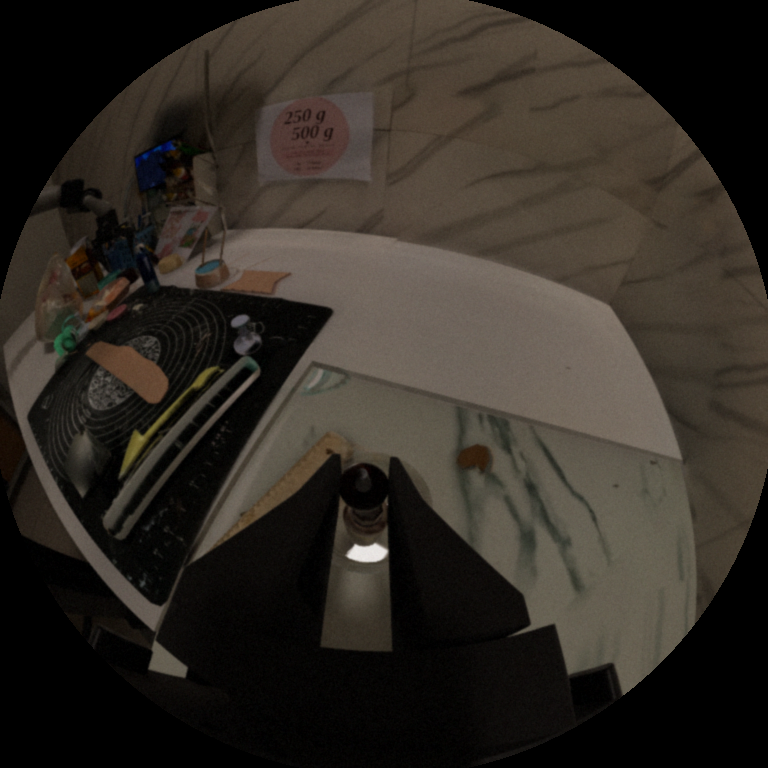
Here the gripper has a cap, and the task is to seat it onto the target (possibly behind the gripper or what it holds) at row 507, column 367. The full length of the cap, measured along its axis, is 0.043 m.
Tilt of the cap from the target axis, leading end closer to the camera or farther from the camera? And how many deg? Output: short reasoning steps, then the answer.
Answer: If it were straight, the cap would be seen about 18° from end-on
It's seen about 7° from end-on
Its rear end leans 18 - 7 = 11° closer to the camera, so its leading end points farther from the camera
=> farther, 11 degrees
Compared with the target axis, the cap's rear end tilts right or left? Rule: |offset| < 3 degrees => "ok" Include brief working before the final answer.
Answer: Leading end at (364, 490)
30 mm back along its center line: (362, 479)
If it were straight, that would be at (365, 464)
The difference has a component of 1.6 px left
At about 2.85 px/mm, that's 1.6 / 2.85 = 0.6 mm
Its rear end leans asin(0.6 / 30) = 1° that way, so its leading end points right
=> ok
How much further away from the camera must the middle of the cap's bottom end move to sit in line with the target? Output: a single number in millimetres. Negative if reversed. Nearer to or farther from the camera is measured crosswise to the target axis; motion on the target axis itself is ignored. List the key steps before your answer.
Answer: Leading end at (364, 490), target at (367, 507)
Gap along the axis ≈ 14.5 mm
Pushed straight on, it lands at (364, 499)
Its miss has a component of 7.5 px farther from the camera
Scale that way ≈ 1.88 px/mm
Offset = 7.5 / 1.88 = 4.0 mm
=> -4.0
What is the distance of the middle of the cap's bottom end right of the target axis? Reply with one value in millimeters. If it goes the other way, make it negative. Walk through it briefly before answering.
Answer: Leading end at (364, 490), target at (367, 507)
Gap along the axis ≈ 14.5 mm
Pushed straight on, it lands at (364, 499)
Its miss has a component of 3.7 px left
Scale that way ≈ 2.02 px/mm
Offset = 3.7 / 2.02 = 1.8 mm
=> -1.8
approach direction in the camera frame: [-0.07, 0.65, 0.75]
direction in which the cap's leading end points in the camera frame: [-0.05, 0.50, 0.87]
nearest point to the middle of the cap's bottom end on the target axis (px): (368, 498)
